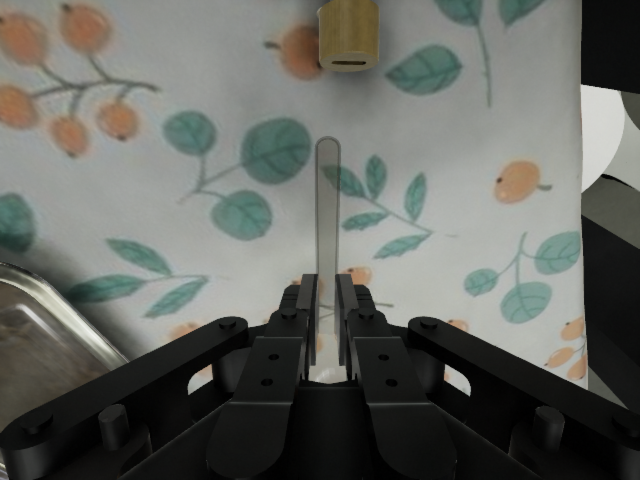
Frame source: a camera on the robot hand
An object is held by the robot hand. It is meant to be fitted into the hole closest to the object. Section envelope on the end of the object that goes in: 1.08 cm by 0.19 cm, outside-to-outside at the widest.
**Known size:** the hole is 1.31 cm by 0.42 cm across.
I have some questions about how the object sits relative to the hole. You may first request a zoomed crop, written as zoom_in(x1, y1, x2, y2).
zoom_in(190, 30, 430, 270)
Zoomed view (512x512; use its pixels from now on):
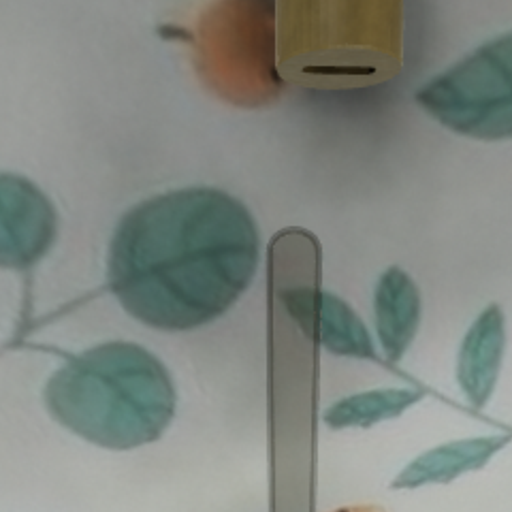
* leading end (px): (294, 226)
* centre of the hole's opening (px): (338, 70)
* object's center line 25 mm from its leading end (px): (293, 359)
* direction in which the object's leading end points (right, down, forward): [0.00, -0.97, -0.24]
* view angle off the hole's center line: 73°
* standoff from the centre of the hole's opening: 26 mm
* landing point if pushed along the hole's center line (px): (293, 75)
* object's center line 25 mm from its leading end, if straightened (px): (294, 360)
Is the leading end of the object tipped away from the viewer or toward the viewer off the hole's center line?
toward
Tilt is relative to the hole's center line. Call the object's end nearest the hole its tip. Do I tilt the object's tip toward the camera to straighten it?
No.
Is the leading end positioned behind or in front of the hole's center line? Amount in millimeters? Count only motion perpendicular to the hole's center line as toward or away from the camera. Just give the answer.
2 mm behind
